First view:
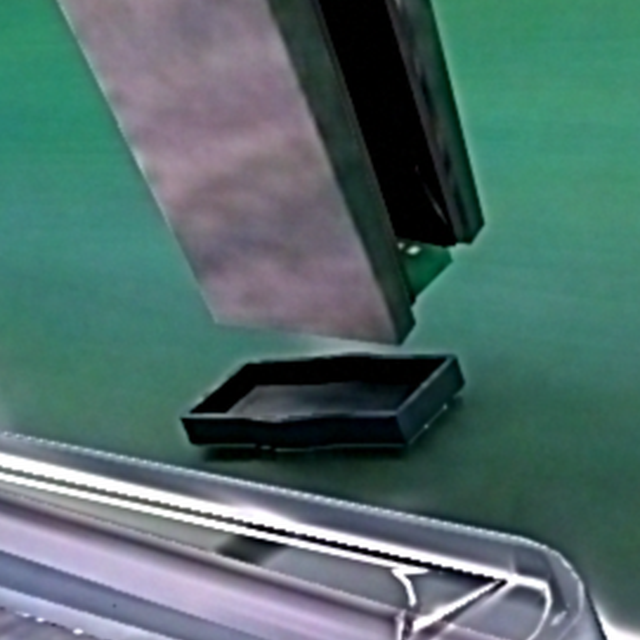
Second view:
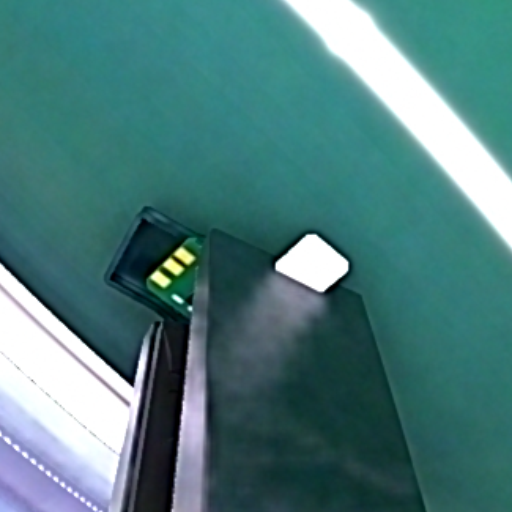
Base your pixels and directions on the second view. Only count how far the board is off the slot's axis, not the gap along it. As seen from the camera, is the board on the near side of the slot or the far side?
near

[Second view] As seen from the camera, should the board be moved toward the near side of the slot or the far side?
far

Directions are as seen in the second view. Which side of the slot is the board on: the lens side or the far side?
the lens side

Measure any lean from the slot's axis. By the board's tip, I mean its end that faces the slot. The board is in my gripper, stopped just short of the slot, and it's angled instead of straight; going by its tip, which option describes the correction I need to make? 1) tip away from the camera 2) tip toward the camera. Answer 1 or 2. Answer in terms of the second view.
1

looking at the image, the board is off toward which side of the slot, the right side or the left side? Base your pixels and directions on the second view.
the right side
